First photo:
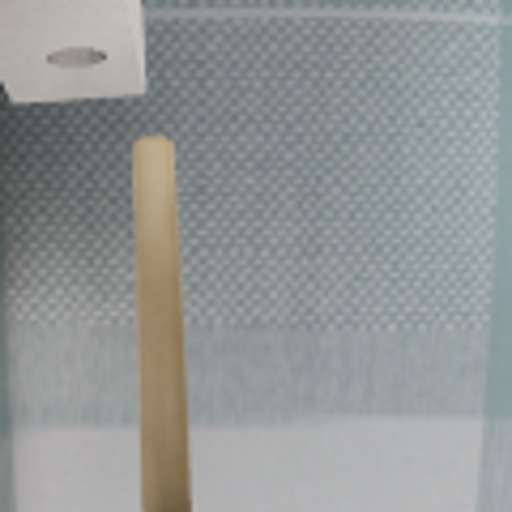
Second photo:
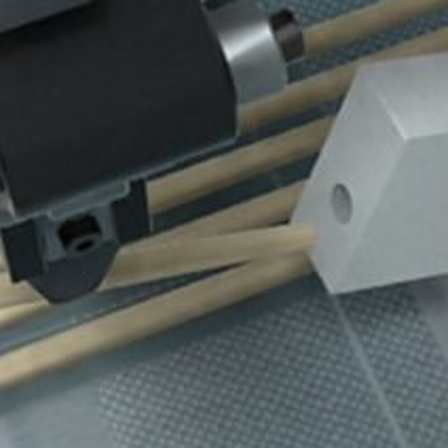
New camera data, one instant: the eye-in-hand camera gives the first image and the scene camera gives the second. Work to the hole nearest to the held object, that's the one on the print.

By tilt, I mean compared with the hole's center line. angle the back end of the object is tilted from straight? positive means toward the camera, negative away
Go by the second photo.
-2°
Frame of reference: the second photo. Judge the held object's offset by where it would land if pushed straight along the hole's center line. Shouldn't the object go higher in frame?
Yes
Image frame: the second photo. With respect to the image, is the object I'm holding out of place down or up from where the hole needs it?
down
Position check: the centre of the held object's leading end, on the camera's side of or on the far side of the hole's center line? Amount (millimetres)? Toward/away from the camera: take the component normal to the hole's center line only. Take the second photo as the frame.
camera's side, 7.7 mm
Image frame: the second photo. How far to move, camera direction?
7.7 mm away from the camera.
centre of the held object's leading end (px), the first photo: (152, 138)
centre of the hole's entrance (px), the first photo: (76, 57)
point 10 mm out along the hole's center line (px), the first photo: (80, 147)
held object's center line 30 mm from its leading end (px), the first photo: (164, 433)
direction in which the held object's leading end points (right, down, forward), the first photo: [-0.03, -1.00, -0.04]
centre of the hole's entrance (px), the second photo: (341, 203)
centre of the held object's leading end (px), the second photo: (312, 234)
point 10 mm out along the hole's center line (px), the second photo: (287, 213)
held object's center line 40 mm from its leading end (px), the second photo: (78, 276)
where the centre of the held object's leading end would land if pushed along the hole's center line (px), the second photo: (370, 223)
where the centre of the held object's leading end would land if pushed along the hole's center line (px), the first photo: (147, 40)
